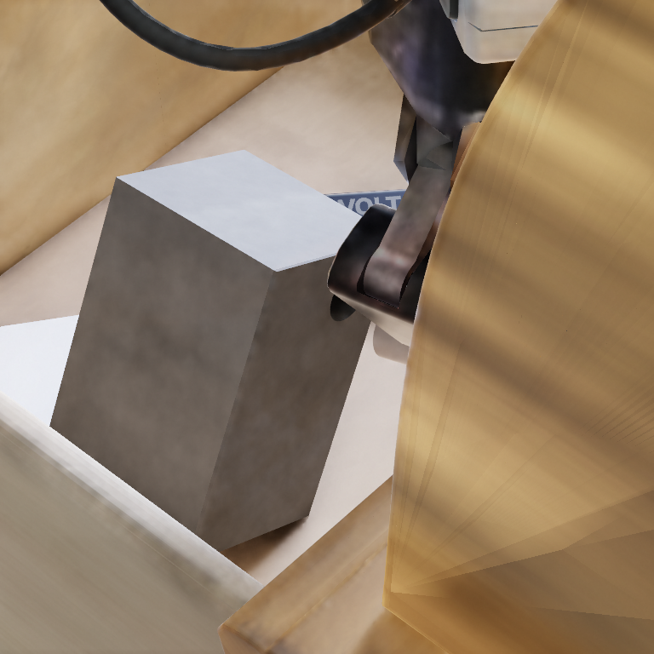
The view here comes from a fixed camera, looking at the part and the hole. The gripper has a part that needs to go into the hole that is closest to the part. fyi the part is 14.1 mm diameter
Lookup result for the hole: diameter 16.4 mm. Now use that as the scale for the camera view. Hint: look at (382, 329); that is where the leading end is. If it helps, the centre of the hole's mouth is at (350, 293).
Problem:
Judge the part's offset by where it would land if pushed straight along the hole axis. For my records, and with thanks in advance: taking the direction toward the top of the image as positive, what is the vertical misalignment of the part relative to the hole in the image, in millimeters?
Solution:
-3.8 mm
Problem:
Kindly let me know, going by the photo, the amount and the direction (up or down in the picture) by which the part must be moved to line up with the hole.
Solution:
Up, 3.8 mm
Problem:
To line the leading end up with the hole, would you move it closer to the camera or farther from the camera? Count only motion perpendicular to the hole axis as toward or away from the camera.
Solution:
closer
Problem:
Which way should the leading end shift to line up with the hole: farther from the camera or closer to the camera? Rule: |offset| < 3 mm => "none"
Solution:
closer
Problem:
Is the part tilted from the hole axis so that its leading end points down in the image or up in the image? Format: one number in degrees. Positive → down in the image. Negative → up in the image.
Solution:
12
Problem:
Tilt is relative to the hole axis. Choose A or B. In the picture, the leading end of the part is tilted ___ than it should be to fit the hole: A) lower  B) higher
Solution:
A
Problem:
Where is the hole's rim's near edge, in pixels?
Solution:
(337, 286)
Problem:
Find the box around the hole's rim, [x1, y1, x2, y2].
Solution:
[330, 266, 370, 321]
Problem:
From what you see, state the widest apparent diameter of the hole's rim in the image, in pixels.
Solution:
62 px
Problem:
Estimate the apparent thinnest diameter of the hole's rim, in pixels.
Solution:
28 px
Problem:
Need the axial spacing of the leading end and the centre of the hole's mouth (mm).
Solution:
11.2 mm
